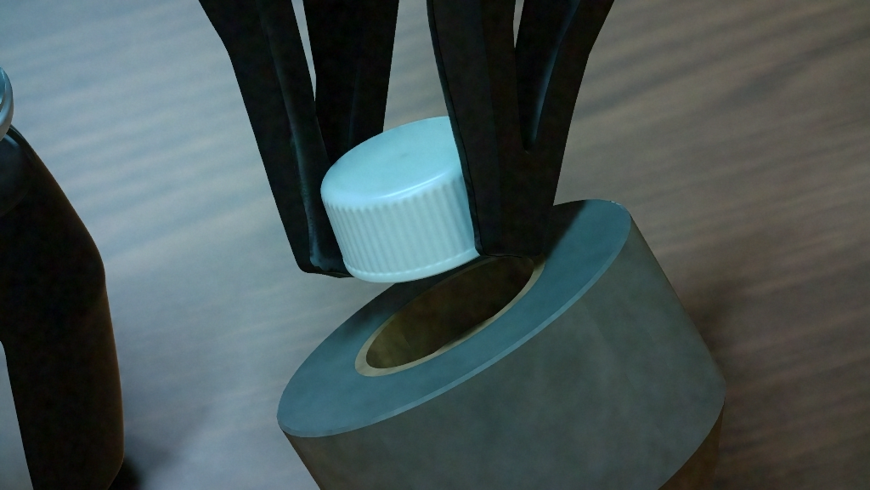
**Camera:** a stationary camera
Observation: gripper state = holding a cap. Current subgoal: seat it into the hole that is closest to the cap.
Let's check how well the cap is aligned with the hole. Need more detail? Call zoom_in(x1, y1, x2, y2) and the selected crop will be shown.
zoom_in(290, 60, 620, 390)
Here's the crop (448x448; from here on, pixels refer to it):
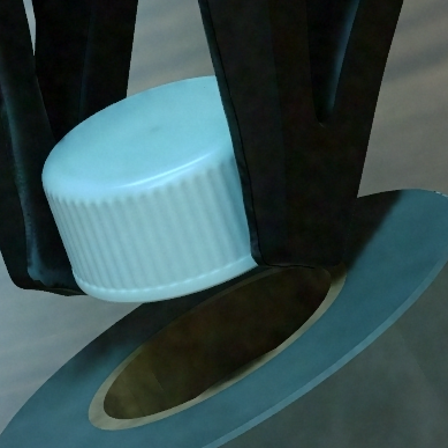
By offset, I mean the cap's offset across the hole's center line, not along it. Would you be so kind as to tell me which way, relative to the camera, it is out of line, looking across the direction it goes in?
Away from the camera
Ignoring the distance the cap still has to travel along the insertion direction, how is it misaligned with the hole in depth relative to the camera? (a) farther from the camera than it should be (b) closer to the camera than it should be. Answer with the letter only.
a
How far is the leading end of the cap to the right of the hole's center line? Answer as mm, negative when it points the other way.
4
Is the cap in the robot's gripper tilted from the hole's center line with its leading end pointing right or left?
Left
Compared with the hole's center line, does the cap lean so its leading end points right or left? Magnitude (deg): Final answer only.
Left, 10.4°
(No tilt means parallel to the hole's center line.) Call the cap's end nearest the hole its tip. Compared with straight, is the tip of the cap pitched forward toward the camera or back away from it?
The tip is pitched back away from the camera.
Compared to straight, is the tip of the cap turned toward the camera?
No
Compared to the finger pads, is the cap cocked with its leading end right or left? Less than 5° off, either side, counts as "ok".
ok
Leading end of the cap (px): (195, 239)
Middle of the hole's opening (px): (216, 341)
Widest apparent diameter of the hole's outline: 264 px
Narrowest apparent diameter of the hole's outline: 76 px
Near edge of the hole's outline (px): (236, 375)
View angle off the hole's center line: 73.4°
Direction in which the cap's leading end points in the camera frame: [0.31, 0.86, 0.40]
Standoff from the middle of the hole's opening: 11 mm
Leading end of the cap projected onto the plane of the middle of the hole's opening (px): (240, 312)
